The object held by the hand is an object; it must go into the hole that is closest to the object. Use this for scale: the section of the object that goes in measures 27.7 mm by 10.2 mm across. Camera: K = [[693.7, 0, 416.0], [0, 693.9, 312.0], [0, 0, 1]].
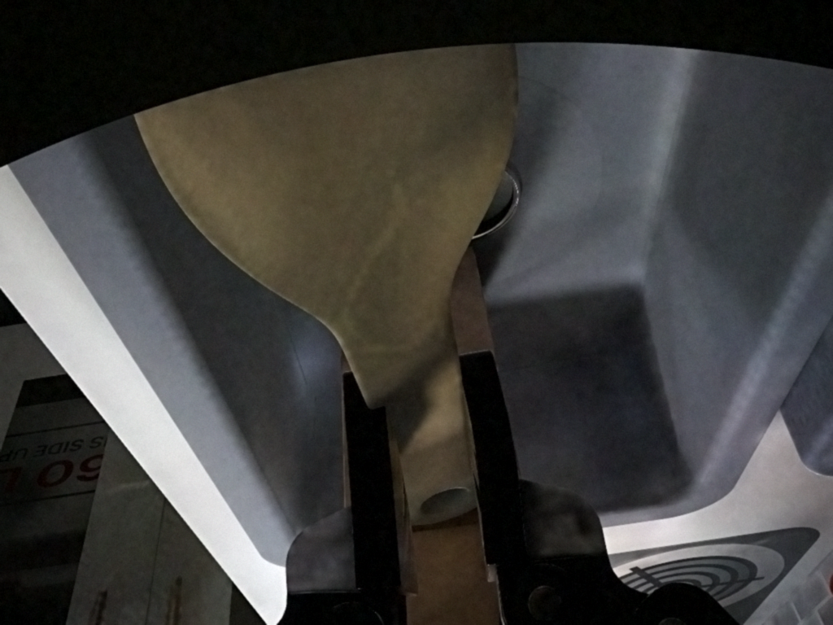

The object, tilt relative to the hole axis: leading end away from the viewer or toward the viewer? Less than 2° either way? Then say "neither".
Away
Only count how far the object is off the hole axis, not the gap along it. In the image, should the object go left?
Yes
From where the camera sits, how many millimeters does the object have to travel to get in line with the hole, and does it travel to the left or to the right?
3.6 mm, to the left
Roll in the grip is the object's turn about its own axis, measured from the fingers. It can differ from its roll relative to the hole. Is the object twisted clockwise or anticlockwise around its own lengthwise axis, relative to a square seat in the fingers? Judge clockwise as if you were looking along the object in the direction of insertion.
Anticlockwise
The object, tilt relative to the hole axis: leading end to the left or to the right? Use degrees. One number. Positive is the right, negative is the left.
+2.8
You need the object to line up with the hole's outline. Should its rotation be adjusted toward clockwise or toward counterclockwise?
It should be adjusted toward clockwise.
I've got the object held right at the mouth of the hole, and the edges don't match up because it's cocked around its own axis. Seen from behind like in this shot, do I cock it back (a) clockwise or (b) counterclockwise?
a
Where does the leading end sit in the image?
(445, 501)
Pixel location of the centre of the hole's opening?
(433, 509)
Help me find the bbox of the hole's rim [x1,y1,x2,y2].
[379, 484, 488, 536]
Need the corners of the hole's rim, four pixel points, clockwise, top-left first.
(379, 497), (482, 484), (488, 522), (381, 536)
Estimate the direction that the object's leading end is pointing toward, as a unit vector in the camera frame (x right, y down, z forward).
[0.12, 0.56, 0.82]
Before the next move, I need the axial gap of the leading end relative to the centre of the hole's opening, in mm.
4.0 mm
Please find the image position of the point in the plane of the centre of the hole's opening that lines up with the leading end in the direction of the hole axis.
(446, 508)
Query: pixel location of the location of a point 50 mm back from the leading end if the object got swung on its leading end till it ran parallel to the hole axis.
(432, 396)
